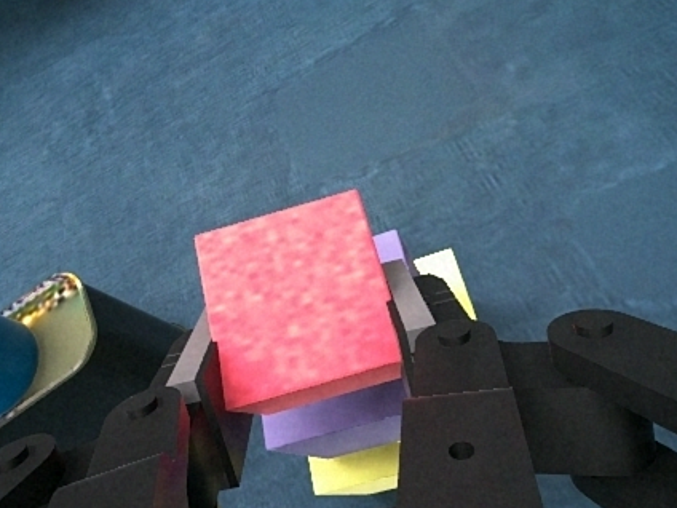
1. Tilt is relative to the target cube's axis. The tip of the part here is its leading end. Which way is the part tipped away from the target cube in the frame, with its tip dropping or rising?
rising
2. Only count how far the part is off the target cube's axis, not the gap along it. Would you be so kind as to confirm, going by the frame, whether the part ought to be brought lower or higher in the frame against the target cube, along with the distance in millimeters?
Higher, 1.9 mm
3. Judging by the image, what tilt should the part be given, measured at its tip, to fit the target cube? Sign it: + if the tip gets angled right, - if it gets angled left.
12°
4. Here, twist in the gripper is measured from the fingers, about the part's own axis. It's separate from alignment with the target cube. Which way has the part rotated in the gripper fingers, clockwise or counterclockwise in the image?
Counterclockwise
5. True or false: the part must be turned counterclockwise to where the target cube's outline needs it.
False
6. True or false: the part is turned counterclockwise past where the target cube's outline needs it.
True
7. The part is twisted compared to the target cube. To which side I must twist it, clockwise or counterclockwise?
Clockwise
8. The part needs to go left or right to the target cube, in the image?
Left
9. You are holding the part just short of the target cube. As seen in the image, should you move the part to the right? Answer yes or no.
No
